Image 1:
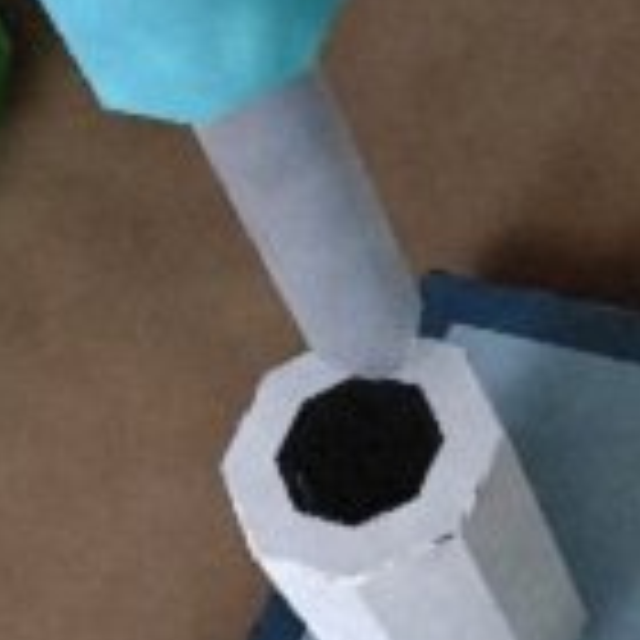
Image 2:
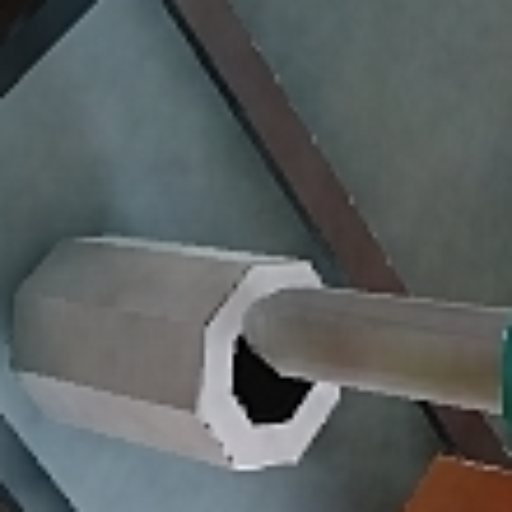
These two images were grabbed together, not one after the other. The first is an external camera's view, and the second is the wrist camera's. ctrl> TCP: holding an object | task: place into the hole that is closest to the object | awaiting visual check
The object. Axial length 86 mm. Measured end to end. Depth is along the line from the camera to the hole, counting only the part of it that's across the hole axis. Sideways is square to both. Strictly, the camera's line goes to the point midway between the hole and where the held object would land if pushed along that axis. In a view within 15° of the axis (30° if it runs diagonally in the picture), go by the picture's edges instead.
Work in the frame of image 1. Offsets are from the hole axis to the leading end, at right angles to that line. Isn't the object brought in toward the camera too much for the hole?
No
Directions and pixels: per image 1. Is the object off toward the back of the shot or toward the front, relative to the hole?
Toward the back
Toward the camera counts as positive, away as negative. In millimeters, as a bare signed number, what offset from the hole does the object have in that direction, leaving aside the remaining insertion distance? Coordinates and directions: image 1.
-5.2
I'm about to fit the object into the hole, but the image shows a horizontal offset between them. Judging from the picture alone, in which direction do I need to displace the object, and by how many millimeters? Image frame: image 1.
Left, 5.2 mm.
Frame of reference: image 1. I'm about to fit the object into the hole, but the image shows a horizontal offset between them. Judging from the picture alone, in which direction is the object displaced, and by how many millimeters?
Right, 5.2 mm.
